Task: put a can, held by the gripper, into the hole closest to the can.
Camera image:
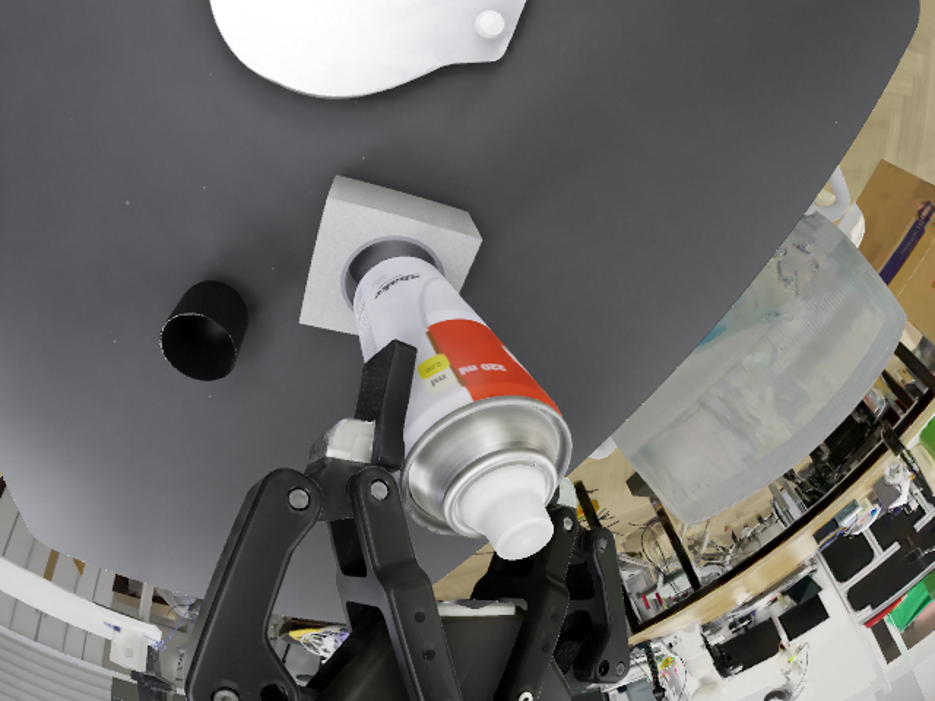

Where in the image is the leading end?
(400, 300)

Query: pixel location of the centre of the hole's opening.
(393, 284)

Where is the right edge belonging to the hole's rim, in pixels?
(440, 279)

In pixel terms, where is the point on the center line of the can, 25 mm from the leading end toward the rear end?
(409, 317)

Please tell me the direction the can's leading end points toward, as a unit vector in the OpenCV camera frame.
[-0.31, -0.44, 0.84]

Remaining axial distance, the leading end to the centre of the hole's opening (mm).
7.1 mm

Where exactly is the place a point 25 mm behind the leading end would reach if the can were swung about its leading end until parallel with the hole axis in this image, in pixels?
(403, 326)

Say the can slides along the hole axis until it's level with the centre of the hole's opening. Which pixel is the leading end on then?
(400, 294)

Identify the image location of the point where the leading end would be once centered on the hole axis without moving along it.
(393, 290)

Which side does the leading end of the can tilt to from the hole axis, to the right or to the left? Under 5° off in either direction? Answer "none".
left

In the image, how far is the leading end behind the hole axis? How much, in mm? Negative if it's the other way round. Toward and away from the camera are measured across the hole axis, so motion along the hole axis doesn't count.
7.1

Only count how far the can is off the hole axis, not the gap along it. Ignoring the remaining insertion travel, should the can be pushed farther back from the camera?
No.

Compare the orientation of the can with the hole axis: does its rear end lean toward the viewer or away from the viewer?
toward

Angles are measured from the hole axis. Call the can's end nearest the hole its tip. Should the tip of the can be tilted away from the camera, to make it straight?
No
